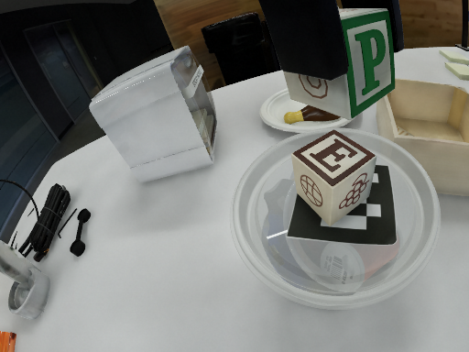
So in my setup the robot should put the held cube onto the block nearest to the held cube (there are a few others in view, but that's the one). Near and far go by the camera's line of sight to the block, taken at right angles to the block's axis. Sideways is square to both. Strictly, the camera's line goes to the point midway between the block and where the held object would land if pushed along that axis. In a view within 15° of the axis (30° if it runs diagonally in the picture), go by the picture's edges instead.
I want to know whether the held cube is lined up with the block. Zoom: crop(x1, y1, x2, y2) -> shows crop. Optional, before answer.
crop(220, 40, 400, 220)
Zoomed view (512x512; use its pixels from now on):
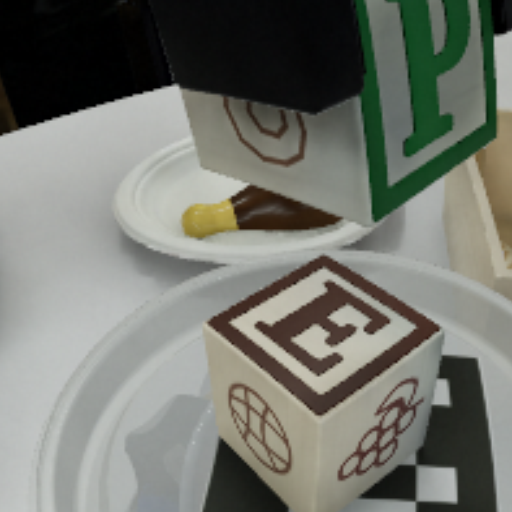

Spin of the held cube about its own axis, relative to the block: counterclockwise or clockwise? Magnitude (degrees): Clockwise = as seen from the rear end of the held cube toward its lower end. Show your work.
Across its lower end, its midline runs from [272, 129] to [445, 180]
Matched to the block, that would run from [276, 127] to [441, 182]
So it's rolled about 3° counterclockwise
So: counterclockwise, 3°

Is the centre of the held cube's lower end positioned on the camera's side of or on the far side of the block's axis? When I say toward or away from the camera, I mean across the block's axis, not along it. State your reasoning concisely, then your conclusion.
Lower end at [350, 150], block at [323, 323]
Gap along the axis ≈ 31.2 mm
Pushed straight on, it lands at [350, 332]
Its miss has a component of 8.8 px towards the camera
Scale that way ≈ 4.11 px/mm
Offset = 8.8 / 4.11 = 2.1 mm
So: camera's side

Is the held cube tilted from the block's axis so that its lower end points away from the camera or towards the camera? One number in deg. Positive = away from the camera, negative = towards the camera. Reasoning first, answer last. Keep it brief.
If it were straight, the held cube would be seen about 65° from end-on
It's seen about 66° from end-on
Its rear end leans 66 - 65 = 1° away from the camera, so its lower end points towards the camera
So: -1

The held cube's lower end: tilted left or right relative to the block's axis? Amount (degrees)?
right, 4°

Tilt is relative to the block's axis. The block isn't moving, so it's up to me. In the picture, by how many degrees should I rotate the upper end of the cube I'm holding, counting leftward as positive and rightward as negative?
-4°
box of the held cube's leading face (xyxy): [197, 98, 500, 232]
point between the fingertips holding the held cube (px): [372, 57]
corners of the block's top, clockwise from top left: [198, 320], [323, 249], [448, 327], [319, 422]
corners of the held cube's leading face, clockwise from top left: [197, 168], [334, 98], [500, 140], [371, 232]
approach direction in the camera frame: [0.29, 0.70, 0.66]
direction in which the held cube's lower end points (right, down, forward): [0.34, 0.71, 0.61]
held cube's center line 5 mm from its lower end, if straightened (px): [348, 115]
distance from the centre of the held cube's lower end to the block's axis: 5.0 mm
